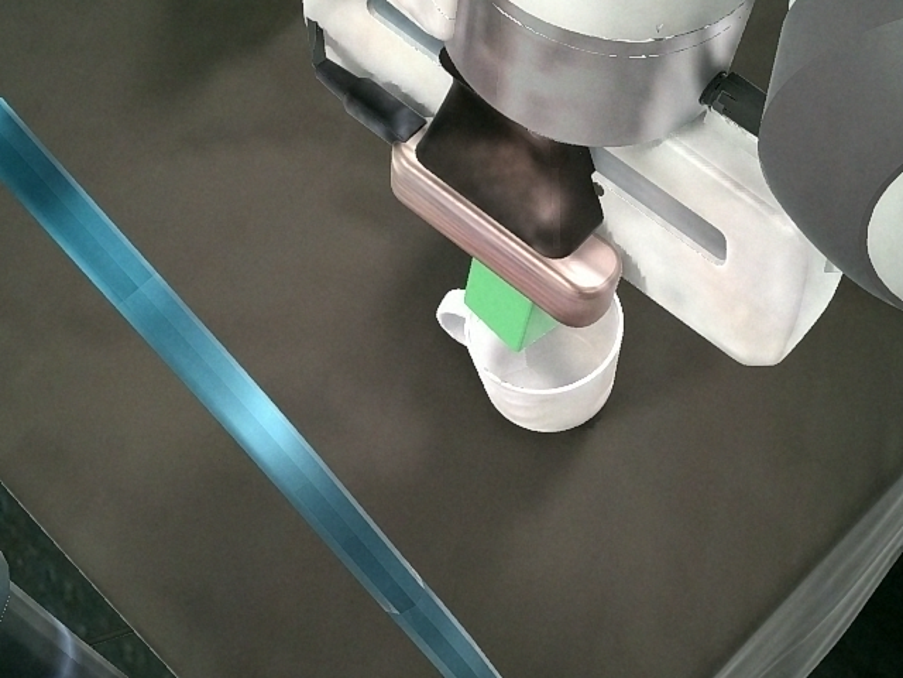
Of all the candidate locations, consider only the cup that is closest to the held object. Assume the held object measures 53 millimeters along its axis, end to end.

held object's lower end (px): (517, 308)
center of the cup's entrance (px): (543, 323)
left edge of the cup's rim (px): (469, 332)
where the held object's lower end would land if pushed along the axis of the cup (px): (519, 324)
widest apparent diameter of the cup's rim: 149 px
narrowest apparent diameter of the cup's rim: 130 px
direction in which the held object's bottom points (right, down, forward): [-0.12, 0.56, 0.82]
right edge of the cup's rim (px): (617, 313)
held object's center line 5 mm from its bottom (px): (519, 300)
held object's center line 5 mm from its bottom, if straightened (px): (516, 302)
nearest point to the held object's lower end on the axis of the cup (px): (541, 306)

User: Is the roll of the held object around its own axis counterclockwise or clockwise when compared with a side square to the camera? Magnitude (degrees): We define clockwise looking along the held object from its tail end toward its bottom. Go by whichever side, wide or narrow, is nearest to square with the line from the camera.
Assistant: 33.7° clockwise

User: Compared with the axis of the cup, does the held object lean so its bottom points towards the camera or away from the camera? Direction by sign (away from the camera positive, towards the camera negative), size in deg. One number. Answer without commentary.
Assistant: -5.8

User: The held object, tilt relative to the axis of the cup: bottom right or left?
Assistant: left

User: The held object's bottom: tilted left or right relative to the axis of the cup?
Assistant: left
